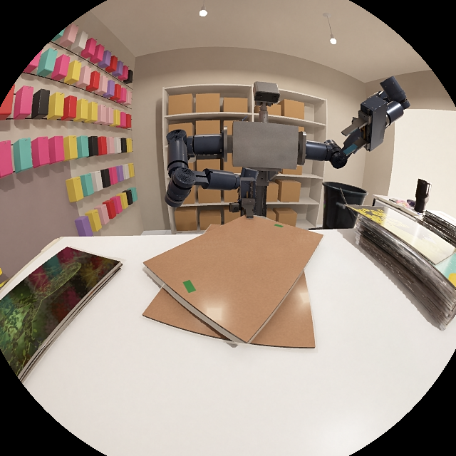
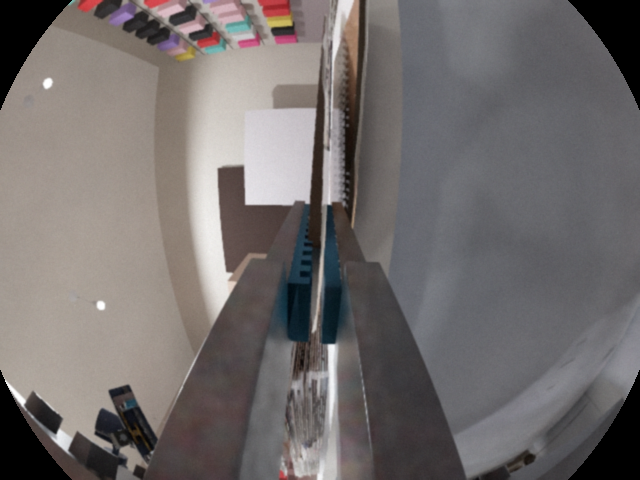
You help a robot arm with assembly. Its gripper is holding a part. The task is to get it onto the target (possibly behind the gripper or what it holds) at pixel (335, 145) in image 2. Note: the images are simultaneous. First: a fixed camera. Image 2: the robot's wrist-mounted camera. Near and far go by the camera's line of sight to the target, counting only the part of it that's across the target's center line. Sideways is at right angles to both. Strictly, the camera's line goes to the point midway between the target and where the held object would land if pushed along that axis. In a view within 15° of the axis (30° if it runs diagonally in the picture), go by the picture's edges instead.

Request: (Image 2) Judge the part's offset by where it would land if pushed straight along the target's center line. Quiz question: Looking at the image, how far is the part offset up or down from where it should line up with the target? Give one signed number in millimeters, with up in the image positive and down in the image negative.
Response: -11.2 mm
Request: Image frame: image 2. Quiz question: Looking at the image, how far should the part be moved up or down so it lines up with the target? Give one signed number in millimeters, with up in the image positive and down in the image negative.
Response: +11.2 mm
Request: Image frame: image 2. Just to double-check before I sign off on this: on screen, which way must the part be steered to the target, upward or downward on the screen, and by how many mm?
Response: Upward, 11.2 mm
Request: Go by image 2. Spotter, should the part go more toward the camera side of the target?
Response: No
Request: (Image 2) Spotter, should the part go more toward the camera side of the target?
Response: No
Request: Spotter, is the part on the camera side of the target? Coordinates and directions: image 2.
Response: Yes
